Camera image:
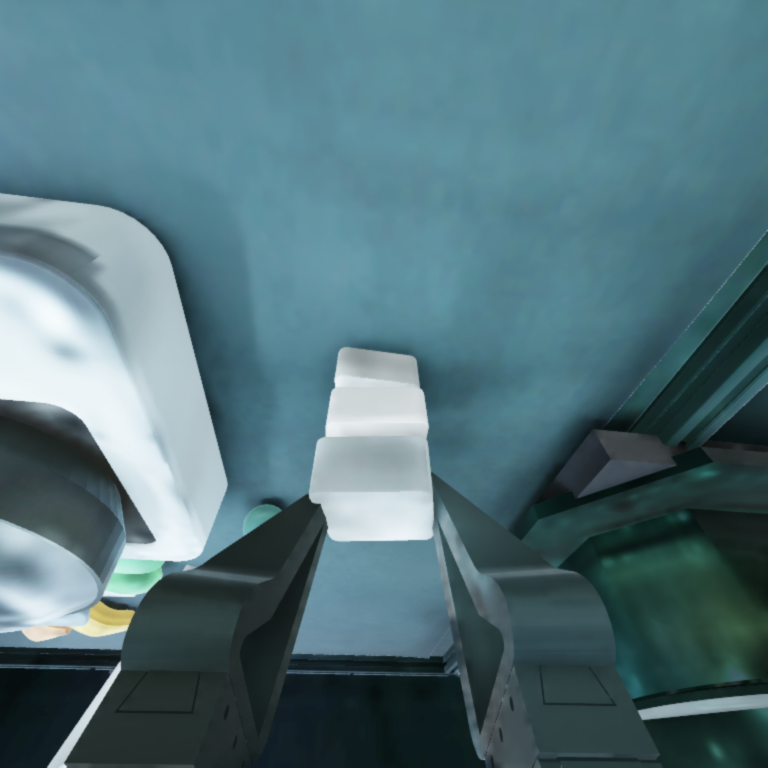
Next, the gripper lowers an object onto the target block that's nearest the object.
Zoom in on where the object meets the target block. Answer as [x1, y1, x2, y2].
[280, 350, 510, 580]
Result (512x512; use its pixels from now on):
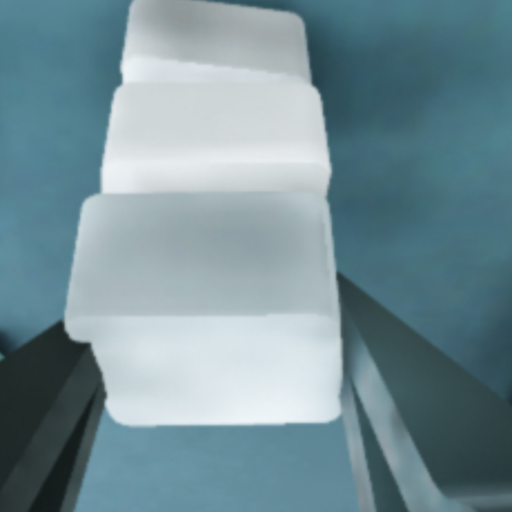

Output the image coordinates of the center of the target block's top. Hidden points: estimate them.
(208, 237)

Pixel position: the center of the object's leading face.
(217, 254)

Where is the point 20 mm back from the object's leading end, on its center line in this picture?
(215, 367)

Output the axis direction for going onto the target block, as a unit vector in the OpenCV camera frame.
[-0.01, -0.65, 0.76]

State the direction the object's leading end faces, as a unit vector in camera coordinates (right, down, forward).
[0.01, -0.72, 0.69]

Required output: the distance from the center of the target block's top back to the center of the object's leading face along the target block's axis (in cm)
0.8 cm

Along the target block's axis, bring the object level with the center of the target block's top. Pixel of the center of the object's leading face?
(218, 219)

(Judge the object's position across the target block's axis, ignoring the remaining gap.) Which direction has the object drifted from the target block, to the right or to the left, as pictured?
It has drifted to the right.

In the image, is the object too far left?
No

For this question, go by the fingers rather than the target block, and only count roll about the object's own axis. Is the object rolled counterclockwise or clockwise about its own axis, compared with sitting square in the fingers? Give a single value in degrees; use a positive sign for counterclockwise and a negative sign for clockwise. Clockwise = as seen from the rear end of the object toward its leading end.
6.2

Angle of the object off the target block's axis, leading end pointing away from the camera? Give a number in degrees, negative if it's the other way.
-5.8

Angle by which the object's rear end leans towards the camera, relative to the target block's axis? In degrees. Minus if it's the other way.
-5.8

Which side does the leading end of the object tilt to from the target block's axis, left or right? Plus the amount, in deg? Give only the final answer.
right, 0.6 deg

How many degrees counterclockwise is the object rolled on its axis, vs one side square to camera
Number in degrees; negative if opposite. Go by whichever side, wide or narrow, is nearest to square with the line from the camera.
6.4

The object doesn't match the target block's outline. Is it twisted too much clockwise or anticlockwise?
anticlockwise

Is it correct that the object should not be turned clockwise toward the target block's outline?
No

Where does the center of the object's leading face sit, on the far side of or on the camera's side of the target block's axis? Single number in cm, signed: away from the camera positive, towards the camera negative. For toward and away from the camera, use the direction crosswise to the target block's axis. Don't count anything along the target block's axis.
-0.5

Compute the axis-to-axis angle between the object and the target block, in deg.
5.9 deg
